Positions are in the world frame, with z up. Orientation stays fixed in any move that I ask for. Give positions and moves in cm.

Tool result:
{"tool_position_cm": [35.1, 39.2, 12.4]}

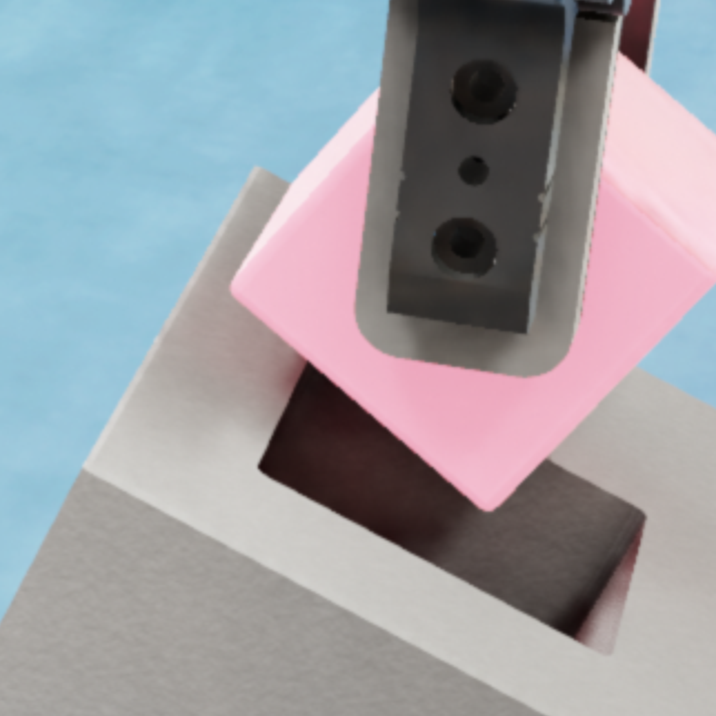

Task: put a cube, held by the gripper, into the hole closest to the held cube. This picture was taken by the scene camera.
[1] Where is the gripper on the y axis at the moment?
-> 39.2
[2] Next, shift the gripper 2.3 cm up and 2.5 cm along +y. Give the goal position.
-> [35.1, 41.7, 14.7]
